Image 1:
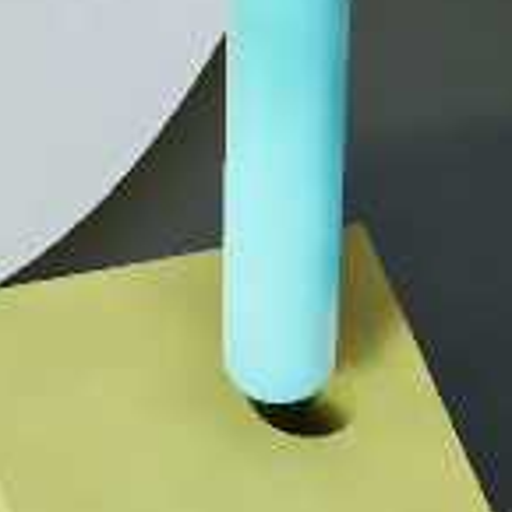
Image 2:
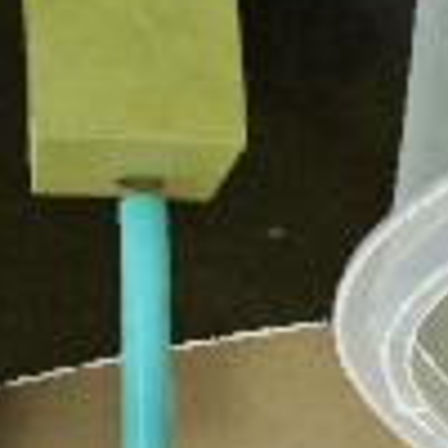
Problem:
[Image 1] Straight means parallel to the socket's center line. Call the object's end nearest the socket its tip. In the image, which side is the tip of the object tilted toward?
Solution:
Right
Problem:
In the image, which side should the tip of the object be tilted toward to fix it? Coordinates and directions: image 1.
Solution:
Left
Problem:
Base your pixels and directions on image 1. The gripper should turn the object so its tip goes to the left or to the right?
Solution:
So the tip goes to the left.
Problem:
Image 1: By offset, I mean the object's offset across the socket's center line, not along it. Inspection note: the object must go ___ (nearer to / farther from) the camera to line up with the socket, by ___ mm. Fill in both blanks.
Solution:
Farther from, 1.4 mm
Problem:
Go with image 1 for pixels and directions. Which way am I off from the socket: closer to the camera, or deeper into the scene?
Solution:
Closer to the camera.
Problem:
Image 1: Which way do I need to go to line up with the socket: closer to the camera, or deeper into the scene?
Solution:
Deeper into the scene.
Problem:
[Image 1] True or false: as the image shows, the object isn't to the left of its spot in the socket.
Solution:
False
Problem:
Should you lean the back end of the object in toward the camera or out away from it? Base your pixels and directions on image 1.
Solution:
away
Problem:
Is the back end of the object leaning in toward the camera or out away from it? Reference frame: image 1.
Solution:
toward
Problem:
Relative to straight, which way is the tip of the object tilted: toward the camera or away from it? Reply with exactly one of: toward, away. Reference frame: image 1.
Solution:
away
